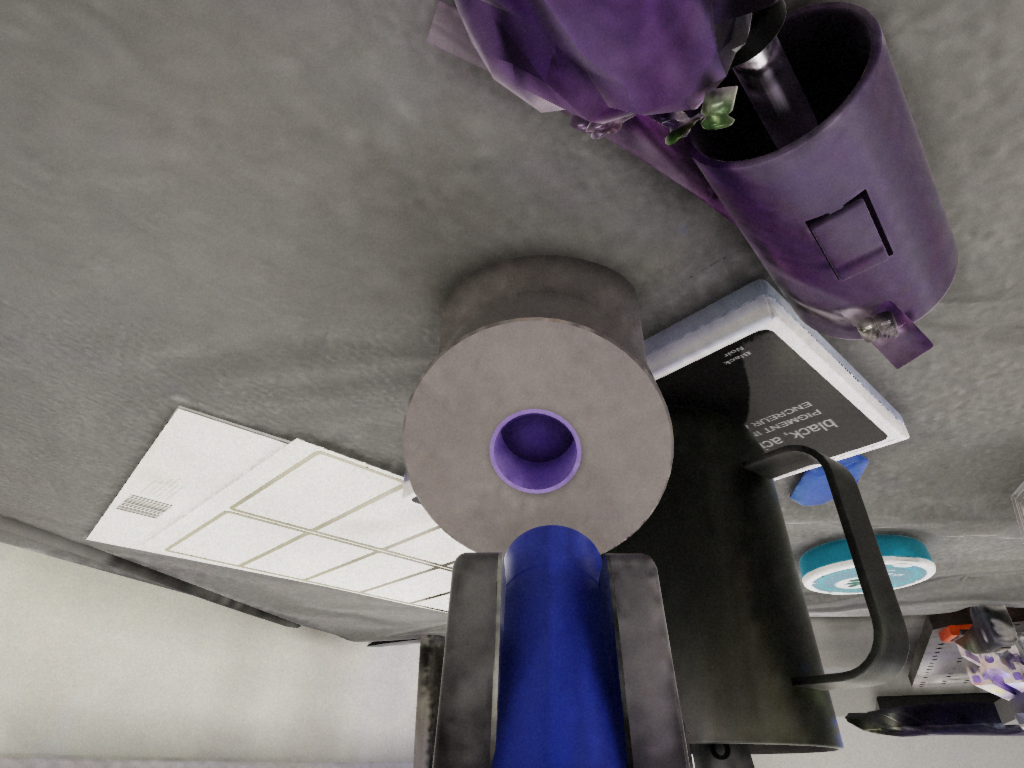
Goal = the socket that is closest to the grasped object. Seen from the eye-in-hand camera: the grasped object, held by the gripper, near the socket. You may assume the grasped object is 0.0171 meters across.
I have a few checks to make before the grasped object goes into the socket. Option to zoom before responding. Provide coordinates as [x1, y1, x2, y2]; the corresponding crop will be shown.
[450, 298, 920, 768]
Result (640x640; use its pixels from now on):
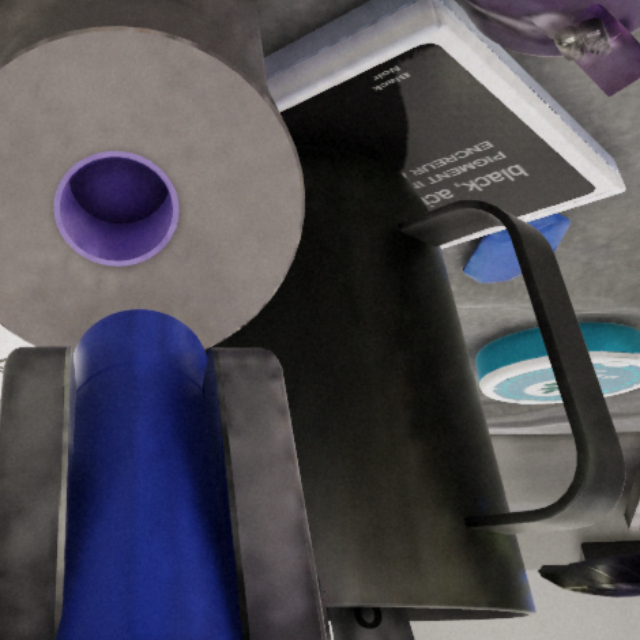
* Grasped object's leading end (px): (139, 367)
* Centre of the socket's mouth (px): (115, 210)
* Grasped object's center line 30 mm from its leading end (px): (143, 565)
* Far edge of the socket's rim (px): (112, 260)
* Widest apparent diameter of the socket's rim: 113 px
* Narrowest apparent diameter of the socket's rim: 103 px
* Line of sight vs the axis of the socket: 24 degrees
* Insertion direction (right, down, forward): [0.08, -0.30, 0.95]
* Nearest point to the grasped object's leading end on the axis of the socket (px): (100, 342)
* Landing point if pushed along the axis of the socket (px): (144, 228)
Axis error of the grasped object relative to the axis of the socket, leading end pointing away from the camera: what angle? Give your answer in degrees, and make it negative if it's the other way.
0
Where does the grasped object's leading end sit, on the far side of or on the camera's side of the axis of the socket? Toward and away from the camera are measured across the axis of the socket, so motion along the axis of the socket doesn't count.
Far side
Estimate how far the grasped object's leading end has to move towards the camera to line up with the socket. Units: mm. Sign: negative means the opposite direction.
3.1
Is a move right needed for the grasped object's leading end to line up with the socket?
No
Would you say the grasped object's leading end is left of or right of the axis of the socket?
Right
